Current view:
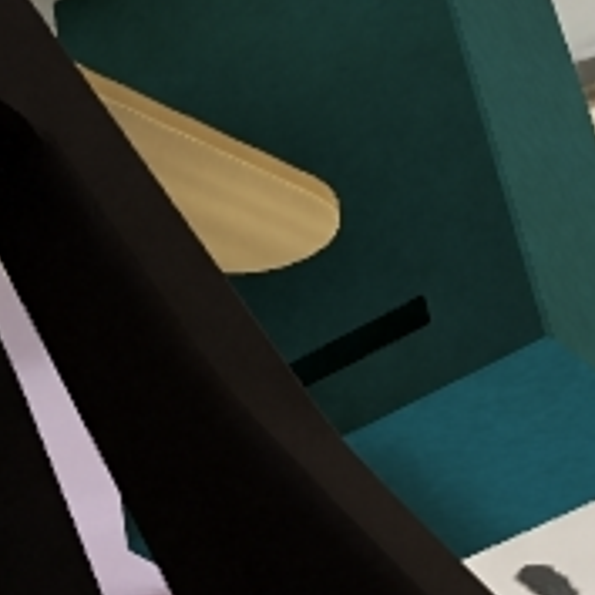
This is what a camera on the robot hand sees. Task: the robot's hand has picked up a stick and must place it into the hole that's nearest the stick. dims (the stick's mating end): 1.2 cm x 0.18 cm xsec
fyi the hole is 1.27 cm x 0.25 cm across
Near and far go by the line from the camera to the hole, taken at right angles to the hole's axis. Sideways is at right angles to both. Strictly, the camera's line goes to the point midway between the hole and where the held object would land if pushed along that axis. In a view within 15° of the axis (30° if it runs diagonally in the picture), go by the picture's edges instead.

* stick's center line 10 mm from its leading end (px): [204, 202]
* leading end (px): [306, 247]
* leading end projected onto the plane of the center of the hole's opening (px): [387, 304]
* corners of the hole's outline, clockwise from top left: [276, 370], [424, 293], [431, 323], [282, 399]
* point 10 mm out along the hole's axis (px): [269, 291]
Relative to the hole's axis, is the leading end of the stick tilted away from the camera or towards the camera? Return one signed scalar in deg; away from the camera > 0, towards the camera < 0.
-2
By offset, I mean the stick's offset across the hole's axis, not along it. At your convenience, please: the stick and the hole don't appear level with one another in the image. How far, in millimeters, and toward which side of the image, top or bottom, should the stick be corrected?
Toward the bottom, 3.9 mm
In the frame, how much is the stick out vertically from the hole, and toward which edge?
3.9 mm, toward the top edge
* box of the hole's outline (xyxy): [276, 293, 431, 399]
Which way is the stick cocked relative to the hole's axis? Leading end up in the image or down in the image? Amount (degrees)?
up, 8°
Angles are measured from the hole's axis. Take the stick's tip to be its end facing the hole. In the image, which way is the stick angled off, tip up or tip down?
Tip up
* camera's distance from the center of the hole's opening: 15.9 cm
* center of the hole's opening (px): [352, 347]
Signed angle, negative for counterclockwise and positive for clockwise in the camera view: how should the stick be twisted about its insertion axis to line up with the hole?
-8°
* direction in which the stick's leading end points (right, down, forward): [0.75, 0.33, 0.57]
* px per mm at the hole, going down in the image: 14.1
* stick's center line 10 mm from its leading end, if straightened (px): [218, 185]
